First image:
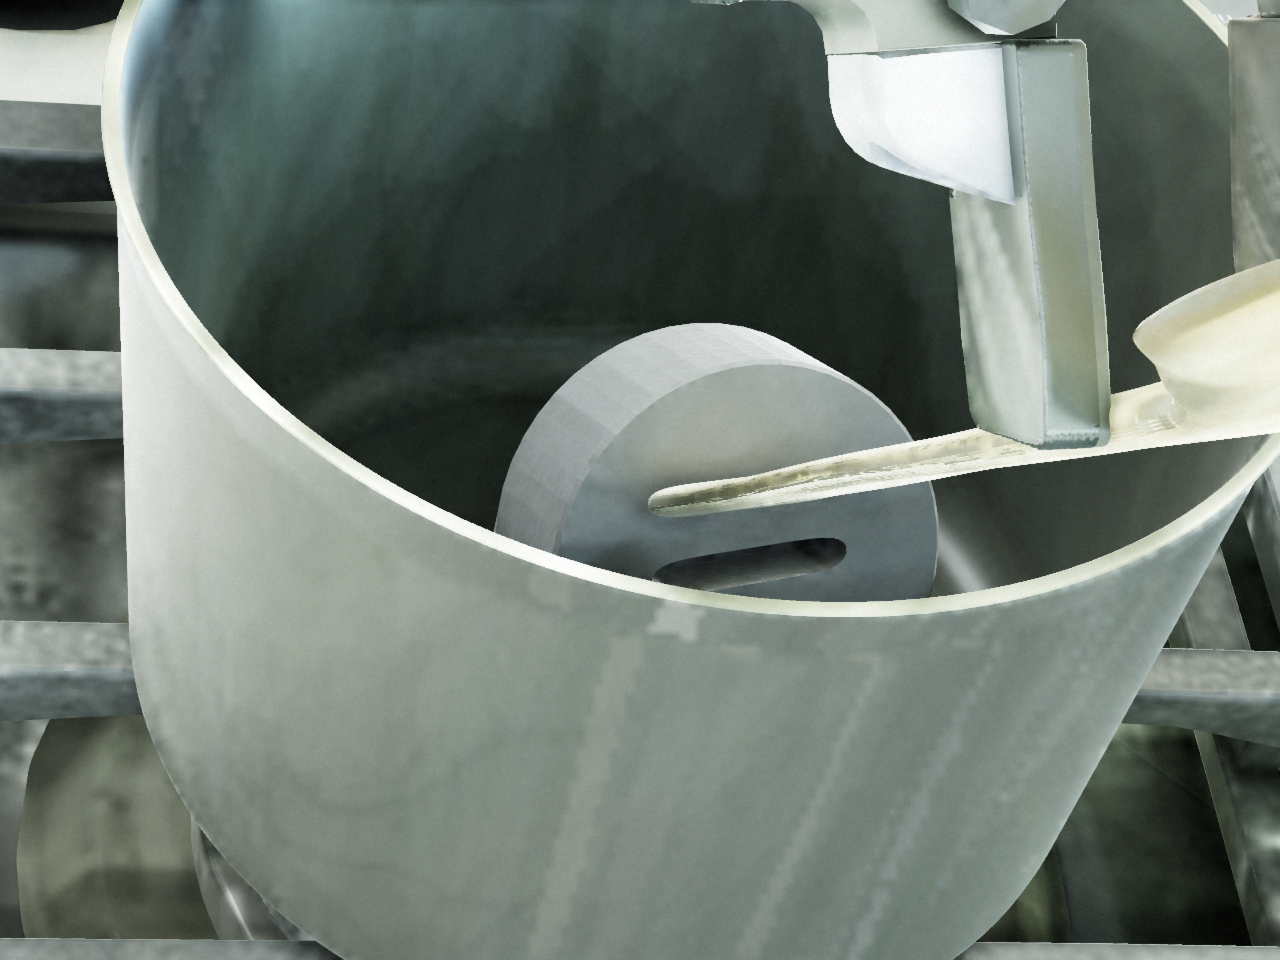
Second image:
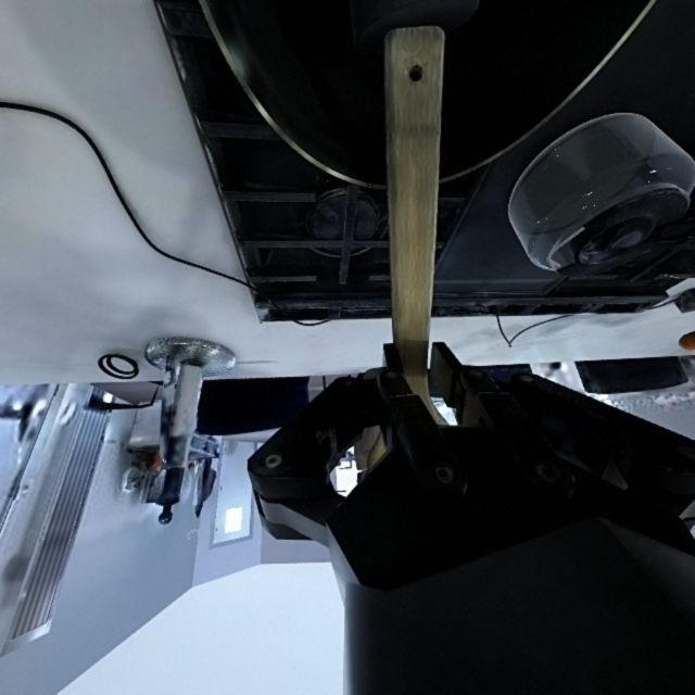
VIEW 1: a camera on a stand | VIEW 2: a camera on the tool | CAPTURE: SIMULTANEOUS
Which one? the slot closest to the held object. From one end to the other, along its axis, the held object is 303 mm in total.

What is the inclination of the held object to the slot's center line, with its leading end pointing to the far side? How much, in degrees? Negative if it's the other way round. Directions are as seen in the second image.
+21
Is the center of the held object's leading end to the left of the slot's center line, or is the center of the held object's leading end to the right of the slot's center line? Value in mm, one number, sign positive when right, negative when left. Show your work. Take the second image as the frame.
Leading end at (413, 31), slot at (413, 30)
Gap along the axis ≈ 3.4 mm
Pushed straight in, it lands at (413, 20)
Its miss has a component of 0.7 px right
Scale that way ≈ 2.24 px/mm
Offset = 0.7 / 2.24 = 0.3 mm
=> +0.3
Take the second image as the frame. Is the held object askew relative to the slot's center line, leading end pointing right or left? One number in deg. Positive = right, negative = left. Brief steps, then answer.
Leading end at (413, 31)
50 mm back along its center line: (414, 150)
If it were straight, that would be at (417, 157)
The difference has a component of 2.8 px left
At about 1.95 px/mm, that's 2.8 / 1.95 = 1.4 mm
Its back end leans asin(1.4 / 50) = 2° that way, so its leading end points right
=> +2
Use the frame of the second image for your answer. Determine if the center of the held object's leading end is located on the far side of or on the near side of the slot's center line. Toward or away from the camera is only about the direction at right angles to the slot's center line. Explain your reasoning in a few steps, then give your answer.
The second image: leading end at (413, 31), slot at (413, 30)
The first image: leading end at (742, 493), slot at (749, 566)
Let g be the gap along the axis, d the offset away from the second image's camera, and s the offset to the right in the second image
s ≈ 0.3 mm
In the second image it looks 0.3 mm out along the axis: 0.97 g + 0.25 d = 0.3
In the first image it looks -7.5 mm across the axis (down is positive): 0.61 d - 0.8 s = -7.5
Solving: g = 3.4 mm, d = -11.9 mm
=> near side
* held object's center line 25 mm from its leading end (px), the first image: (793, 480)
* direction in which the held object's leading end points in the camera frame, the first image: [-0.24, 0.07, 0.97]
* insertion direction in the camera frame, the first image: [-0.37, -0.26, 0.89]
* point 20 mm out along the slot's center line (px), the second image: (414, 83)
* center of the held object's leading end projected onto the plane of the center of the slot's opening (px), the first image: (733, 487)
